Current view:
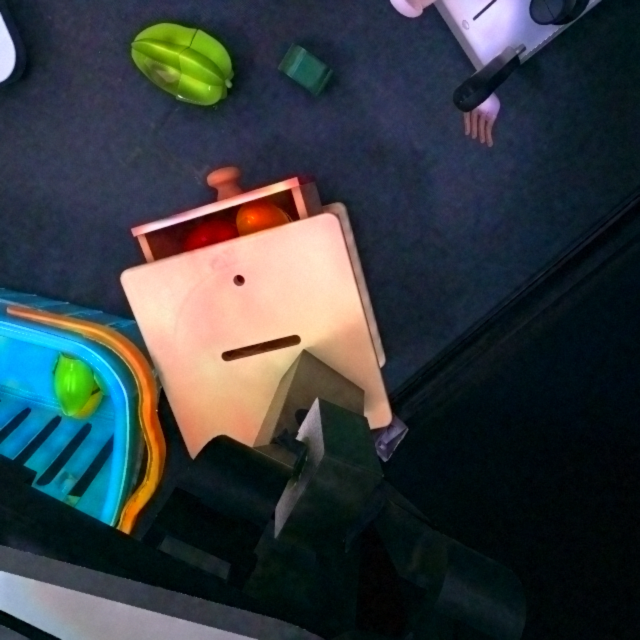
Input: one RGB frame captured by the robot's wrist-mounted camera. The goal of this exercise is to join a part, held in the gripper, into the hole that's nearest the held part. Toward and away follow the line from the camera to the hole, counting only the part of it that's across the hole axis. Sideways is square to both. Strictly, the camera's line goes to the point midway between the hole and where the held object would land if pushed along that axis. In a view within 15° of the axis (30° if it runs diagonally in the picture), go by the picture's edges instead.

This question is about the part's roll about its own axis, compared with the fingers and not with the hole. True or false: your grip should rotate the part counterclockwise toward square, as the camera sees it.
False

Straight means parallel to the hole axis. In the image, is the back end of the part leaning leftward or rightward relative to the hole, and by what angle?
Leftward, 9°

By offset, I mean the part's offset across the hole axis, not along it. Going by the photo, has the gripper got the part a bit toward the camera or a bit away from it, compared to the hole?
A bit toward the camera, 2 mm.

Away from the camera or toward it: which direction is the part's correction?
Away from the camera.

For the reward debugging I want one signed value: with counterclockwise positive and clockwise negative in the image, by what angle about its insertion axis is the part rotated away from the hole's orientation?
9°
